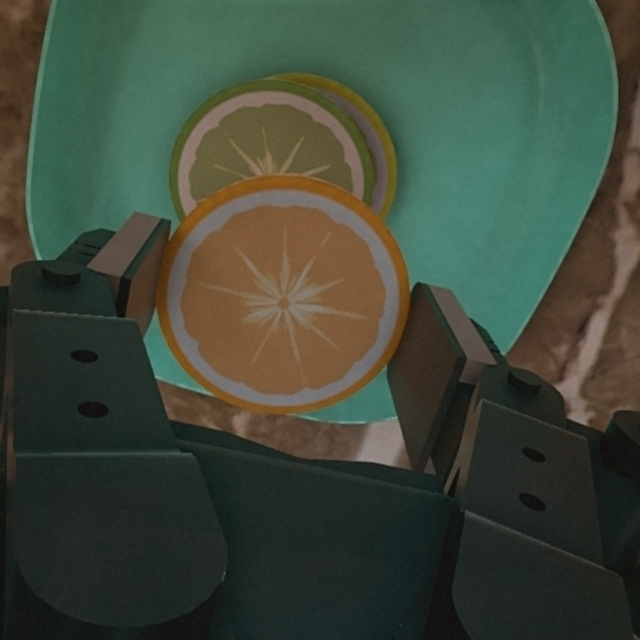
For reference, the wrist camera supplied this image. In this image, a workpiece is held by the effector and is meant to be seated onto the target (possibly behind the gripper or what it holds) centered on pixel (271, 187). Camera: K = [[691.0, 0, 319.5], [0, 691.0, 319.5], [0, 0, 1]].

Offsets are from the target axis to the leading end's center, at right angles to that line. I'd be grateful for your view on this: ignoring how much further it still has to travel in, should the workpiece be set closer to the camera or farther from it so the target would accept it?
closer
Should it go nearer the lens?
Yes
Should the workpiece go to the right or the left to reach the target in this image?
The left
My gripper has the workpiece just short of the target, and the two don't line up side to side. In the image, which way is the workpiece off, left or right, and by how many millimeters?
Right, 5.0 mm
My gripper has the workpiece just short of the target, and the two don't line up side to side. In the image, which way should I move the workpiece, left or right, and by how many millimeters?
Left, 5.0 mm
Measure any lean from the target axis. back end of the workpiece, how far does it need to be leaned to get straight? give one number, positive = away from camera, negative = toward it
+6°
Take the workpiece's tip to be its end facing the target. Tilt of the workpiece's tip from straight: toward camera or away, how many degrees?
Away, 6°
